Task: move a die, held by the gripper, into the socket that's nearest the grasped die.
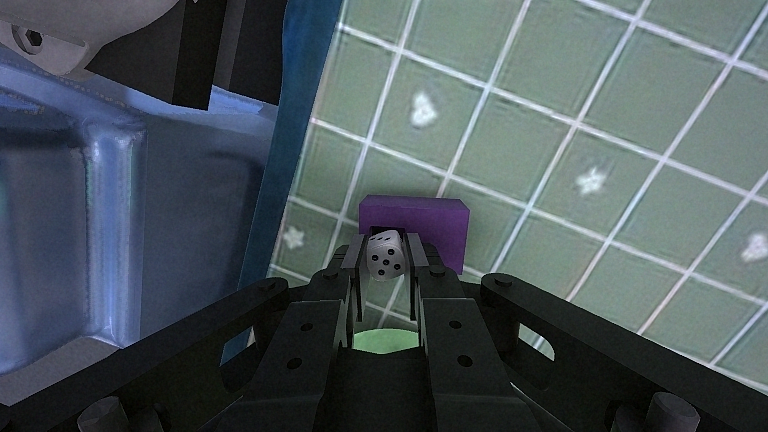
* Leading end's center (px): (386, 247)
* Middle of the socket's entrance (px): (386, 243)
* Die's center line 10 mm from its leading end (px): (386, 255)
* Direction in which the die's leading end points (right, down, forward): [0.01, -0.26, 0.96]
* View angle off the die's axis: 22 degrees
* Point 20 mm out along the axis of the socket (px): (382, 260)
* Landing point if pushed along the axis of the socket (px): (386, 246)
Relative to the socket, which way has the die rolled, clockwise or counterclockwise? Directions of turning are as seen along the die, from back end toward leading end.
Counterclockwise
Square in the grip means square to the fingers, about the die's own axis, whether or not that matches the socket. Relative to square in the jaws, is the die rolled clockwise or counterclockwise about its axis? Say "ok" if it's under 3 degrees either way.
Counterclockwise
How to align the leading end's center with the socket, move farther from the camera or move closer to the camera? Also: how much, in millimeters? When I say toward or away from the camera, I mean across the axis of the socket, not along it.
1.5 mm closer
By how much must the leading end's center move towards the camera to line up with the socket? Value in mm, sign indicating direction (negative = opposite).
+1.5
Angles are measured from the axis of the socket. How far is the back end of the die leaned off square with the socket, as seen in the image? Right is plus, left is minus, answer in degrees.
5°
